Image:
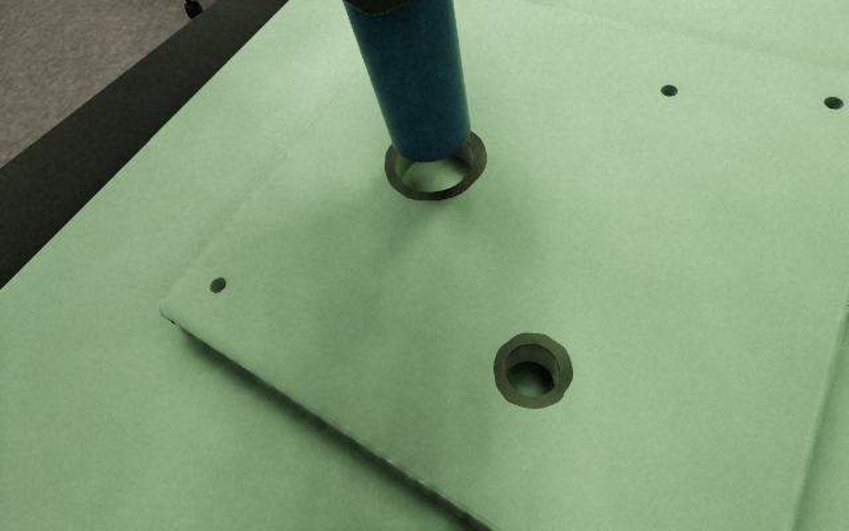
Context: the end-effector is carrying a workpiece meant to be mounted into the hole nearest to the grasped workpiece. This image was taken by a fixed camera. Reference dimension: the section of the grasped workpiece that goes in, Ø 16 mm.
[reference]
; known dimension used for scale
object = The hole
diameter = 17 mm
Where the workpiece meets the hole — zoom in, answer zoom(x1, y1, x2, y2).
zoom(280, 0, 610, 330)
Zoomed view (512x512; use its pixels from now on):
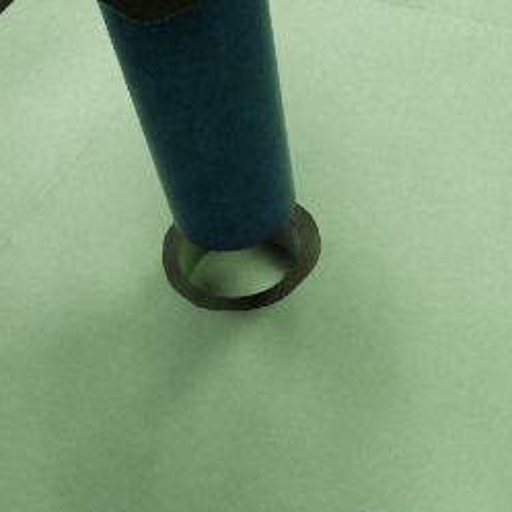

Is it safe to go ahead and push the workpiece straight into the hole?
Yes. It's lined up and straight, so slide it straight in.

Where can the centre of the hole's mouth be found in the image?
(238, 246)

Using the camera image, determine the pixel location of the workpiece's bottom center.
(234, 205)

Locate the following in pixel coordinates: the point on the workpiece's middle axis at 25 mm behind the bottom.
(192, 28)

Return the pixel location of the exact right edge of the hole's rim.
(299, 234)

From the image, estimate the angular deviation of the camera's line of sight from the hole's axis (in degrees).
41°

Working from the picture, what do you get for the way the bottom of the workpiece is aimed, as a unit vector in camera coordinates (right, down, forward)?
[0.18, 0.47, 0.86]

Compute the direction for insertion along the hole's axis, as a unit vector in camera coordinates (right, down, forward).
[0.14, 0.47, 0.87]

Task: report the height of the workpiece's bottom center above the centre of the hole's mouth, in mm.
8.3 mm

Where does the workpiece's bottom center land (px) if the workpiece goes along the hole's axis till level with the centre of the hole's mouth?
(242, 248)

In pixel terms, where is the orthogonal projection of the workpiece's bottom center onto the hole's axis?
(230, 204)
